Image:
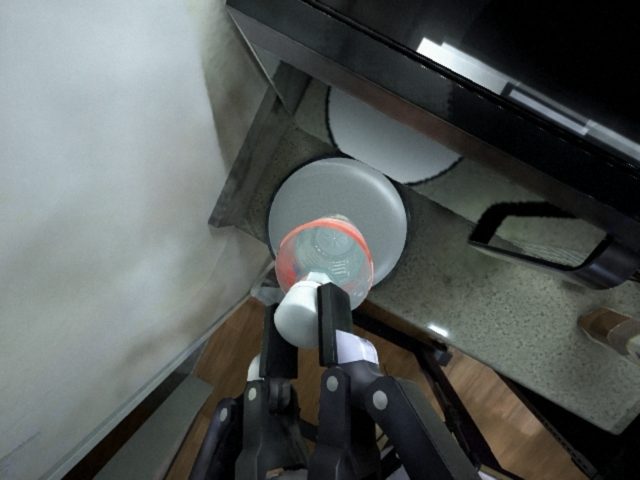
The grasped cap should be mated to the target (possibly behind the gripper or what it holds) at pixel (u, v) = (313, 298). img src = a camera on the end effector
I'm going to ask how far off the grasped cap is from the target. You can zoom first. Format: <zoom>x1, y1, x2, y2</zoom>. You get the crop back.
<zoom>270, 250, 370, 350</zoom>
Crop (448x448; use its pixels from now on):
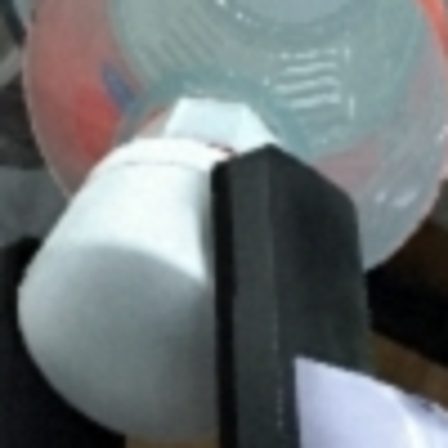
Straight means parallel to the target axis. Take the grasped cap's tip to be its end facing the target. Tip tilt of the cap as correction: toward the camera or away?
As correction, the tip should be tilted 18.0° away from the camera.
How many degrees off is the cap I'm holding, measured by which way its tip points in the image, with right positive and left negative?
7.2°
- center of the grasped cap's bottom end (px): [188, 239]
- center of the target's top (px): [194, 216]
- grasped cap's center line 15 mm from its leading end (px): [146, 316]
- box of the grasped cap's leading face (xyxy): [80, 137, 304, 334]
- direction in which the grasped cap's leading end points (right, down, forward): [0.30, -0.38, 0.87]
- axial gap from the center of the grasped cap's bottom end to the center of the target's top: 8.7 mm
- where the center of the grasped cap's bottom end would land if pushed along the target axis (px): [197, 214]
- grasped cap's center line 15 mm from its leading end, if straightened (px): [172, 290]
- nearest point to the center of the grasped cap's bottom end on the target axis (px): [186, 241]
